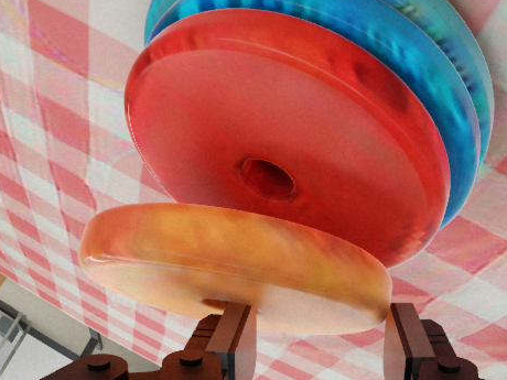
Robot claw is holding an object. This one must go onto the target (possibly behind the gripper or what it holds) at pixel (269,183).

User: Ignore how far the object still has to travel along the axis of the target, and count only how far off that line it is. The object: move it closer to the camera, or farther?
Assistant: Closer

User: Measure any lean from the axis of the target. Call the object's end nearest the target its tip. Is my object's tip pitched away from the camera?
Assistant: No.

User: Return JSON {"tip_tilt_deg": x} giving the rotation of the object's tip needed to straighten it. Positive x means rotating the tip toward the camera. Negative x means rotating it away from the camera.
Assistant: {"tip_tilt_deg": -10}

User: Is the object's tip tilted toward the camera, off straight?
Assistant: Yes.

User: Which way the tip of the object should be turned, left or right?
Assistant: It should be turned to the right.
